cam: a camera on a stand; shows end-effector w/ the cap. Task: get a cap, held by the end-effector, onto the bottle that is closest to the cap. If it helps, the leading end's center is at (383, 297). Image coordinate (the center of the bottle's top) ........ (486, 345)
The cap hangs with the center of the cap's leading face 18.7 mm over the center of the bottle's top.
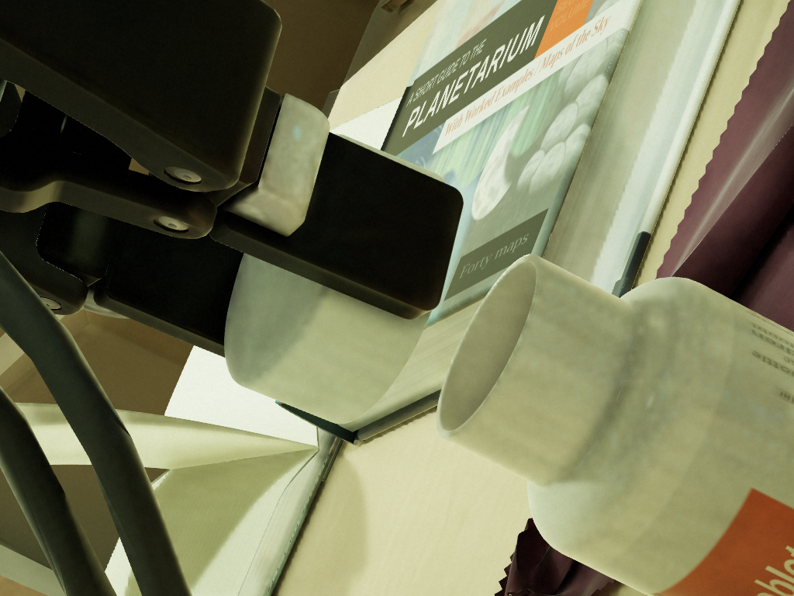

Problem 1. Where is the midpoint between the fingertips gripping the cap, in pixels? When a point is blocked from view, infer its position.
(379, 295)

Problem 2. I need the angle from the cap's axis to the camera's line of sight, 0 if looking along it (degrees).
69°

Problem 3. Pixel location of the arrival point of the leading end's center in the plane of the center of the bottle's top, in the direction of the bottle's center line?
(482, 347)

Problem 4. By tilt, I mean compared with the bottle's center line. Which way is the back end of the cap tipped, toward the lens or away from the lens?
Toward the lens

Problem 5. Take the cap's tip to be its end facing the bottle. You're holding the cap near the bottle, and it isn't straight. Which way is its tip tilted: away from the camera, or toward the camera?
away

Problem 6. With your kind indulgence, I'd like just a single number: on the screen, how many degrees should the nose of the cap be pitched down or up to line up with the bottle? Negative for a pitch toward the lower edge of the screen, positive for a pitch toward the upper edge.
-4°

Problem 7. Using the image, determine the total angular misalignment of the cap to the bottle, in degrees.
9°
